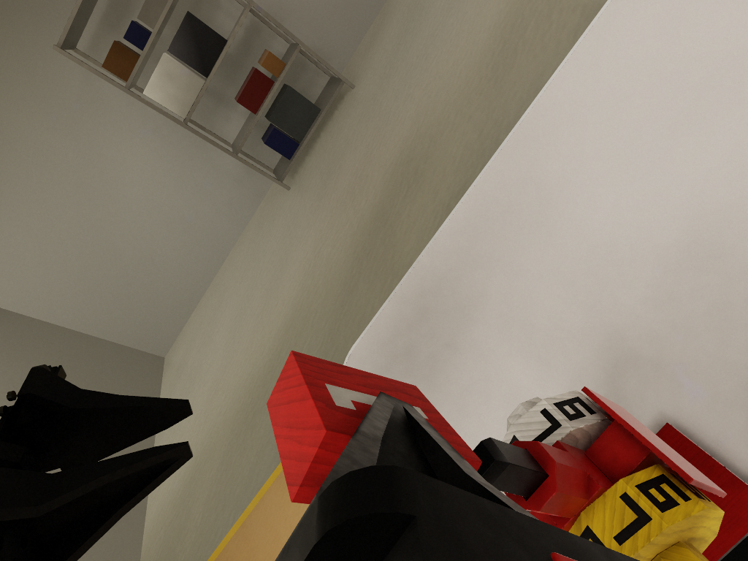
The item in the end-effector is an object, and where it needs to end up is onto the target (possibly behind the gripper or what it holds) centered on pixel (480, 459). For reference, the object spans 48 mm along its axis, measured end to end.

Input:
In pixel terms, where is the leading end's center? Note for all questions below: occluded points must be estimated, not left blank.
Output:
x=431, y=444
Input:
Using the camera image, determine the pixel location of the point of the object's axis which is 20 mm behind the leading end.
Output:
x=378, y=433
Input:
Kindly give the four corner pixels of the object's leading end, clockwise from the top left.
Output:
x=416, y=385, x=483, y=462, x=451, y=520, x=392, y=431
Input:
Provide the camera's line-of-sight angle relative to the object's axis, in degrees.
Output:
50
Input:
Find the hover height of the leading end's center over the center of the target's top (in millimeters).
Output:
24.7
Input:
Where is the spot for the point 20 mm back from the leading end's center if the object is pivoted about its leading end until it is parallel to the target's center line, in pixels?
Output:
x=384, y=430
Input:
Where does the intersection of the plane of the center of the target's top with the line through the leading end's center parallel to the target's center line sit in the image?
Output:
x=480, y=458
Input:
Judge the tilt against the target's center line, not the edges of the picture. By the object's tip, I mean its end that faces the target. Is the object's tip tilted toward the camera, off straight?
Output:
Yes.
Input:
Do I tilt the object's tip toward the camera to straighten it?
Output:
No.
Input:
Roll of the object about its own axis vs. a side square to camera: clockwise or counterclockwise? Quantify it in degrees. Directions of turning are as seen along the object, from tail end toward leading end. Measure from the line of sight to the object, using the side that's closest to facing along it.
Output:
30 degrees clockwise
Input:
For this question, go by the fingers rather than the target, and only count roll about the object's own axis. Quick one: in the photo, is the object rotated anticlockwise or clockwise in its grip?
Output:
It's rotated anticlockwise in its grip.
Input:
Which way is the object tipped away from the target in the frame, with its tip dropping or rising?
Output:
rising
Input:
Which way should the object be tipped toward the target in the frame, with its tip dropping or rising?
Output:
dropping
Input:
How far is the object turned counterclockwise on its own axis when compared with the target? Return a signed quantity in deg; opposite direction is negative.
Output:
13
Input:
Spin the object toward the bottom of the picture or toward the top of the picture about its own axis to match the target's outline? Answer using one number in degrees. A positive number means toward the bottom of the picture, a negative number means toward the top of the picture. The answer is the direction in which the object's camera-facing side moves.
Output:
13
